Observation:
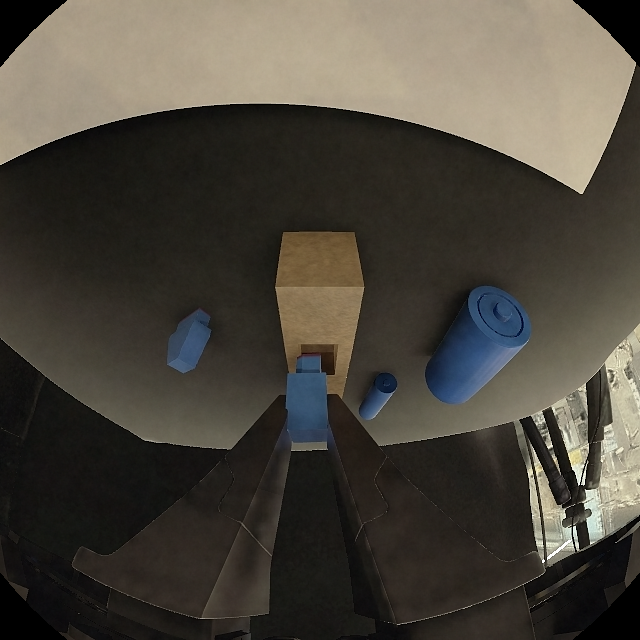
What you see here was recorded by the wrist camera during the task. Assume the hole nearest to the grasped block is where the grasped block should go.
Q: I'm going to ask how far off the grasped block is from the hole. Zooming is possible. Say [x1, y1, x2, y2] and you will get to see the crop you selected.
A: [210, 310, 360, 460]
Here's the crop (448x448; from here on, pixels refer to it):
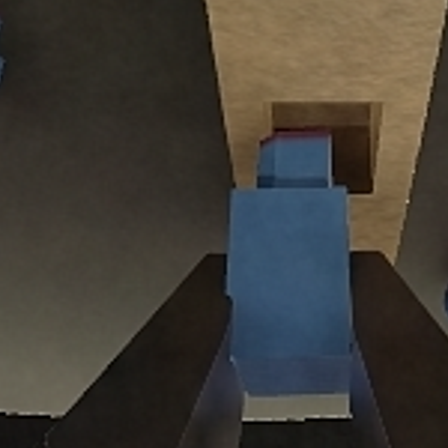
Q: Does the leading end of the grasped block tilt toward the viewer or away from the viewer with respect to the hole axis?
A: toward
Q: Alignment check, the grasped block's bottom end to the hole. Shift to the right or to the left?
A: right
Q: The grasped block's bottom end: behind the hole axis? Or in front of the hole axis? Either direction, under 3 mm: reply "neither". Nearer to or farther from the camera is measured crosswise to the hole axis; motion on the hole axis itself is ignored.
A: neither
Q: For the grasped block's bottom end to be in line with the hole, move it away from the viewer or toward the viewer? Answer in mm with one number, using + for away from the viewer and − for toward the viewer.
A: 1
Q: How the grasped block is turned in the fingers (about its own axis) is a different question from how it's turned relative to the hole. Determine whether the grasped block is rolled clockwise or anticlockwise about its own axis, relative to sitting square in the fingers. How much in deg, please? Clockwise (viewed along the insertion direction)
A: anticlockwise, 2.0°
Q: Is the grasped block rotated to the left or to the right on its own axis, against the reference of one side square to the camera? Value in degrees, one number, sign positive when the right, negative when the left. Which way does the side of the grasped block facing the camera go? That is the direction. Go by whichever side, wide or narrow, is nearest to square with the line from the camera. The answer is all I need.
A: -4.2
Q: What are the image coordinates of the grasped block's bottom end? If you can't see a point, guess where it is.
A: (297, 163)
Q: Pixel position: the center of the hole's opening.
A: (322, 152)
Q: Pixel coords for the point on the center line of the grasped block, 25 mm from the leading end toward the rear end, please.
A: (295, 362)
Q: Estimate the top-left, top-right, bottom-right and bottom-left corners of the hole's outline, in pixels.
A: (262, 102), (384, 101), (372, 194), (270, 195)
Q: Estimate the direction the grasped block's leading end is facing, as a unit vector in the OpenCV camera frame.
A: [-0.01, -0.81, 0.58]
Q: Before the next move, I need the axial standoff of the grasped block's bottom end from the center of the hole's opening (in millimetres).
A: 2 mm
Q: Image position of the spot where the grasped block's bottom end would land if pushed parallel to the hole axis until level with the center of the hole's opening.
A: (297, 150)
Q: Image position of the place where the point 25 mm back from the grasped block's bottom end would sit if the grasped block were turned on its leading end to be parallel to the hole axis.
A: (297, 360)
